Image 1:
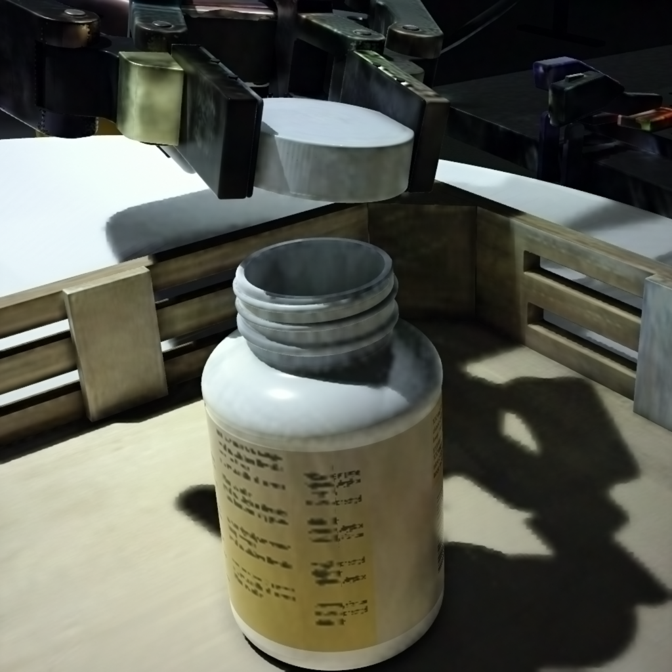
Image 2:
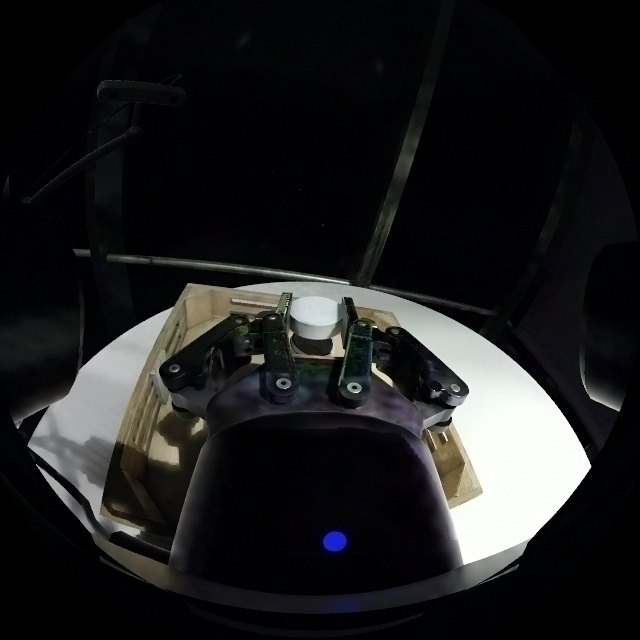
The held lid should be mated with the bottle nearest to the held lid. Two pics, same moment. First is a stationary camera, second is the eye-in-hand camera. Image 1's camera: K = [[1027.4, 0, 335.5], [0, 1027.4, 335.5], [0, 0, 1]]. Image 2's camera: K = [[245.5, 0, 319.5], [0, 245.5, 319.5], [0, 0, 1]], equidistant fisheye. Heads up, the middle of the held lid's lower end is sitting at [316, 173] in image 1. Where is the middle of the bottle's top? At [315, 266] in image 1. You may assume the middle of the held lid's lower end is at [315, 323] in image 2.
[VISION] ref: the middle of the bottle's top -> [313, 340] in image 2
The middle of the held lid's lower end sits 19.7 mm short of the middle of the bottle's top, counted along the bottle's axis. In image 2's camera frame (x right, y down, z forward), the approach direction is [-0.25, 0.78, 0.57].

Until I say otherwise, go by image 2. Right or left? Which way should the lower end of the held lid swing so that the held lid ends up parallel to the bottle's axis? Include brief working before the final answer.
Lower end at [315, 323]
10 mm back along its center line: [316, 311]
If it were straight, that would be at [318, 311]
The difference has a component of 2.6 px left
At about 1.43 px/mm, that's 2.6 / 1.43 = 1.8 mm
Its top leans asin(1.8 / 10) = 10° that way, so its lower end points right
Final answer: Left
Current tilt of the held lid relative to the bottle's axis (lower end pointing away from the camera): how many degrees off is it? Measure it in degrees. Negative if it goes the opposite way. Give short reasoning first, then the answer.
Lower end at [315, 323]
10 mm back along its center line: [316, 311]
If it were straight, that would be at [318, 311]
The difference has a component of 0.1 px farther from the camera
At about 0.78 px/mm, that's 0.1 / 0.78 = 0.1 mm
Its top leans asin(0.1 / 10) = 1° that way, so its lower end points closer to the camera
Final answer: -1
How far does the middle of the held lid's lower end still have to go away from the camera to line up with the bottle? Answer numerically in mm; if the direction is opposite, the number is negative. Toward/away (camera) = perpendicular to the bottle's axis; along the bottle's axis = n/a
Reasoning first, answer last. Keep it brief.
Image 2: lower end at [315, 323], bottle at [313, 340]
Image 1: lower end at [316, 173], bottle at [315, 266]
Let g be the gap along the axis, d the offset away from image 2's camera, and s the offset to the right in image 2
s ≈ -2.9 mm
In image 2 it looks 12.3 mm out along the axis: 0.77 g + 0.64 d + 0.01 s = 12.3
In image 1 it looks 20.2 mm out along the axis: 0.92 g - 0.38 d - 0.09 s = 20.2
Solving: g = 19.8 mm, d = -4.5 mm
Final answer: 4.5
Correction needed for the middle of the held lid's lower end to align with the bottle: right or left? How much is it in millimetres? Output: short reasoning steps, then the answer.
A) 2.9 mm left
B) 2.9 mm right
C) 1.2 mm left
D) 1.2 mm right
Lower end at [315, 323], bottle at [313, 340]
Gap along the axis ≈ 19.7 mm
Pushed straight on, it lands at [309, 342]
Its miss has a component of 3.7 px left
Scale that way ≈ 1.29 px/mm
Offset = 3.7 / 1.29 = 2.9 mm
Final answer: B
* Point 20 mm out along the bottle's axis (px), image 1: [309, 180]
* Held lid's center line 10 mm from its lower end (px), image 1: [322, 127]
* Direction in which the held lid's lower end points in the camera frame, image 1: [-0.12, 0.90, 0.42]
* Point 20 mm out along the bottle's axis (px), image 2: [320, 320]
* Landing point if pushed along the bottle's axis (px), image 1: [322, 257]
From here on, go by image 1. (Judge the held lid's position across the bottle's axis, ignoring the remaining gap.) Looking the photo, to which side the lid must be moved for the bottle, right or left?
Left
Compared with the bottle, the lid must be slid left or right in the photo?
Left
